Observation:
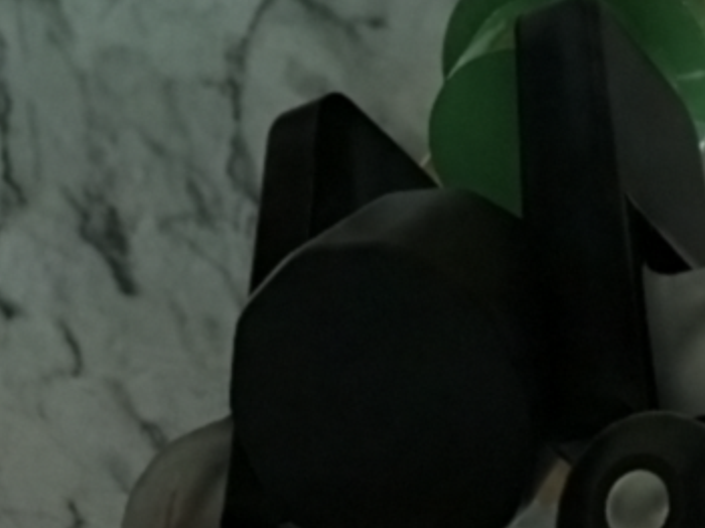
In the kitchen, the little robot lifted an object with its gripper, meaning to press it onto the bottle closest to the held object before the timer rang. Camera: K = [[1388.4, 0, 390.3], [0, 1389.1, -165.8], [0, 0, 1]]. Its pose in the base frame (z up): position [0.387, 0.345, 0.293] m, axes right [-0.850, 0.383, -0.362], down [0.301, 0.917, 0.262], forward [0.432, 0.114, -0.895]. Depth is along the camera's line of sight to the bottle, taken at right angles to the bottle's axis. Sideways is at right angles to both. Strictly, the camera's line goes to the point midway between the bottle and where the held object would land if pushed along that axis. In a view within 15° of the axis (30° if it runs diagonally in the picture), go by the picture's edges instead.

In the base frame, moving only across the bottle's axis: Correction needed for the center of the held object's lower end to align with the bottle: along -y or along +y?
-y
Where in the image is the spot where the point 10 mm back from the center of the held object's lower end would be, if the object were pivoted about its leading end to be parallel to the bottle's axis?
(406, 416)
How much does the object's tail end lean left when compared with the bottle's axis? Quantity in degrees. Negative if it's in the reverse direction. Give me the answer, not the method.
8
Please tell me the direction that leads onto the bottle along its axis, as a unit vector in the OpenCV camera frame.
[0.36, -0.26, 0.89]
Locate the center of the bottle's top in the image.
(533, 153)
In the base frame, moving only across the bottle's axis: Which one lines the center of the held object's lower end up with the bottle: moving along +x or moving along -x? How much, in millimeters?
-x, 1.3 mm
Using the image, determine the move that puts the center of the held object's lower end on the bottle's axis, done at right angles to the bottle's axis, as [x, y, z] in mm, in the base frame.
[-1.3, -3.2, 0.0]
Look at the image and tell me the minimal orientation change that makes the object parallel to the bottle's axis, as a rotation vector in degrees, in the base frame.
[-13, 2, 0]
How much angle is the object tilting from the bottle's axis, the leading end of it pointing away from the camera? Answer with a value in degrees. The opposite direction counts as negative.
10
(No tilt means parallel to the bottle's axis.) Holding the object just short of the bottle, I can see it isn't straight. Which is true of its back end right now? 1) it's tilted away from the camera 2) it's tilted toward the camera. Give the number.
2
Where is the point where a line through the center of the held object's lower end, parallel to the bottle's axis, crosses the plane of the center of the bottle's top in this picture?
(533, 188)
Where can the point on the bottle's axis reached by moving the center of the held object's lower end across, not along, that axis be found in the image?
(453, 292)
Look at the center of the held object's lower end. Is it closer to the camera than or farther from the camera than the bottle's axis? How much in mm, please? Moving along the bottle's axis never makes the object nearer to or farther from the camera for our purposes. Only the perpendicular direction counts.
farther, 3.1 mm
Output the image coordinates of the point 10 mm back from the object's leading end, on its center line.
(399, 385)
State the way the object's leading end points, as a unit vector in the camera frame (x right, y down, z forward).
[0.41, -0.04, 0.91]
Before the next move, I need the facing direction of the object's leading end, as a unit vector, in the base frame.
[0.03, 0.22, -0.97]
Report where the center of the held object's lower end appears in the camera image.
(453, 332)
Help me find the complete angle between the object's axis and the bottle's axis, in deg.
13°
